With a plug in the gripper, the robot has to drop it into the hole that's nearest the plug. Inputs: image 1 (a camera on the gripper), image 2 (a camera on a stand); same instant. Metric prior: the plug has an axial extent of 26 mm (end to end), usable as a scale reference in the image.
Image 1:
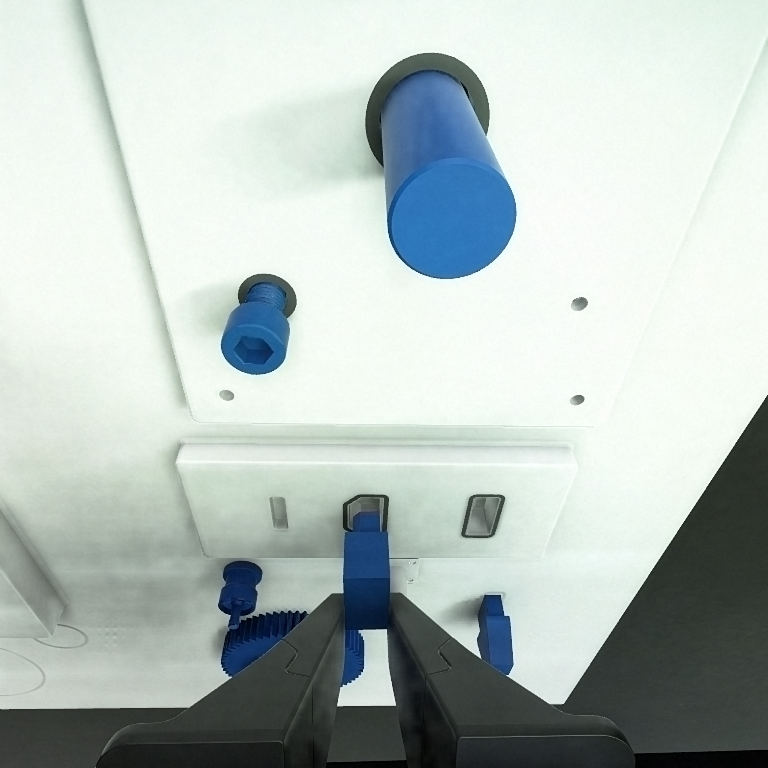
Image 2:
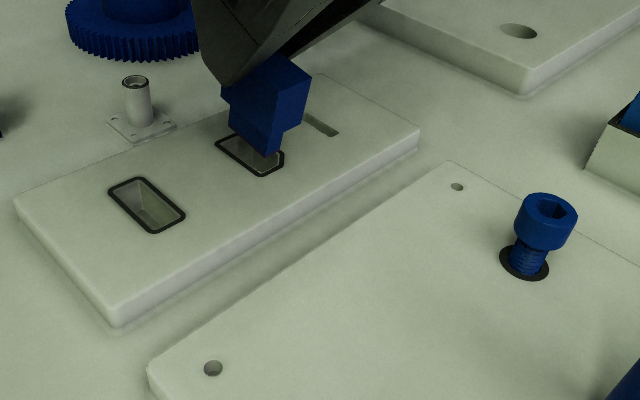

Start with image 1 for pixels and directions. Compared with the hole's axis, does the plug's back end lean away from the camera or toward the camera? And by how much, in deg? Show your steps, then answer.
If it were straight, the plug would be seen about 56° from end-on
It's seen about 46° from end-on
Its back end leans 56 - 46 = 10° toward the camera, so its leading end points away from the camera
Final answer: toward, 10°
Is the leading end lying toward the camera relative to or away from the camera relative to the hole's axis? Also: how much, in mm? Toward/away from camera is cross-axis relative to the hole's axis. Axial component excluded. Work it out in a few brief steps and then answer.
Image 1: leading end at (366, 531), hole at (366, 517)
Image 2: leading end at (255, 136), hole at (252, 151)
Let g be the gap along the axis, d the offset away from image 1's camera, and s the offset to the right in image 1
s ≈ 0.1 mm
In image 1 it looks 4.2 mm out along the axis: 0.82 g + 0.58 d = 4.2
In image 2 it looks 1.1 mm across the axis (right is positive): -0.66 d - 0.75 s = 1.1
Solving: g = 6.4 mm, d = -1.8 mm
Final answer: toward, 1.8 mm
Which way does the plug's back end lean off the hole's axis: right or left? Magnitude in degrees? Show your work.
Leading end at (366, 531)
20 mm back along its center line: (366, 585)
If it were straight, that would be at (366, 593)
The difference has a component of 0.4 px right
At about 3.62 px/mm, that's 0.4 / 3.62 = 0.1 mm
Its back end leans asin(0.1 / 20) = 0° that way
Final answer: 0°
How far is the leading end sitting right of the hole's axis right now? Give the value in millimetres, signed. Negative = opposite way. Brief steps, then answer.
Leading end at (366, 531), hole at (366, 517)
Gap along the axis ≈ 6.4 mm
Pushed straight in, it lands at (366, 513)
Its miss has a component of 0.2 px right
Scale that way ≈ 3.18 px/mm
Offset = 0.2 / 3.18 = 0.1 mm
Final answer: 0.1
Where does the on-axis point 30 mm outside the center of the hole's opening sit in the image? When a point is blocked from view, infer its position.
(365, 608)
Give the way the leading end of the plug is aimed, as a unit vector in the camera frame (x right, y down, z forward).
[-0.03, -0.52, 0.85]
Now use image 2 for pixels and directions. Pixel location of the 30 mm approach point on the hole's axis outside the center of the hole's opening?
(253, 61)
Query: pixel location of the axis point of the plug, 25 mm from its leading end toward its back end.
(267, 66)
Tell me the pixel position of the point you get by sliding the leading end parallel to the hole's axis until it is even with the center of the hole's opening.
(255, 154)
